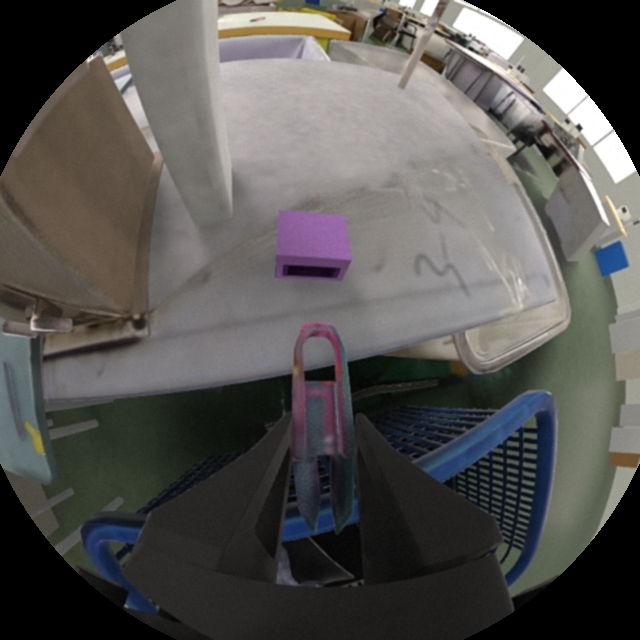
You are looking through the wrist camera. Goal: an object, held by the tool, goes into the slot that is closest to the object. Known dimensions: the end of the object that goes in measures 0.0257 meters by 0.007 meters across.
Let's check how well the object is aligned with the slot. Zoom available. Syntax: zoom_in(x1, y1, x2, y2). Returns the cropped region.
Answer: zoom_in(170, 170, 530, 530)
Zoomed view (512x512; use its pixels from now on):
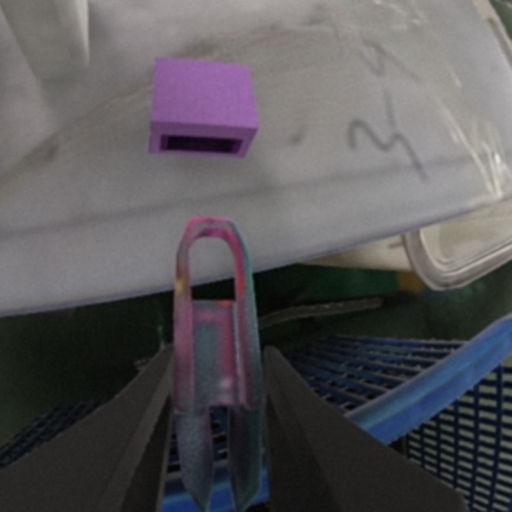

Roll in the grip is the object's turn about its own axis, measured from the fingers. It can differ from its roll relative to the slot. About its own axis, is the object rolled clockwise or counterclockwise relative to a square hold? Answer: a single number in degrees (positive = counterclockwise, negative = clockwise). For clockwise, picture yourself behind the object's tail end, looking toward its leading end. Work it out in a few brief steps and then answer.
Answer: Across its leading end, its midline runs from (189, 221) to (232, 222)
Square in the fingers, that would run from (189, 222) to (232, 220)
So it's rolled about 9° clockwise
So: -9

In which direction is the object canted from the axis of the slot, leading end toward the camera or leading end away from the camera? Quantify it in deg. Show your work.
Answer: If it were straight, the object would be seen about 68° from end-on
It's seen about 61° from end-on
Its tail end leans 68 - 61 = 7° toward the camera, so its leading end points away from the camera
So: Away, 7°

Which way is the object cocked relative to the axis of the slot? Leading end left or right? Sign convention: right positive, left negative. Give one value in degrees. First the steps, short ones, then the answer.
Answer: Leading end at (210, 221)
50 mm back along its center line: (216, 357)
If it were straight, that would be at (219, 357)
The difference has a component of 2.3 px left
At about 3.03 px/mm, that's 2.3 / 3.03 = 0.8 mm
Its tail end leans asin(0.8 / 50) = 1° that way, so its leading end points right
So: 1

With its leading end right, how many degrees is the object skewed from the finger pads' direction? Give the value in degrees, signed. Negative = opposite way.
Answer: -4
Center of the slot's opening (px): (201, 144)
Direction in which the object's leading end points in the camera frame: [-0.04, -0.86, 0.51]
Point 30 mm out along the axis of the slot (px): (204, 209)
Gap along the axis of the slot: 35.0 mm
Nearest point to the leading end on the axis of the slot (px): (204, 221)
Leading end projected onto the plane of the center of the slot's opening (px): (206, 144)
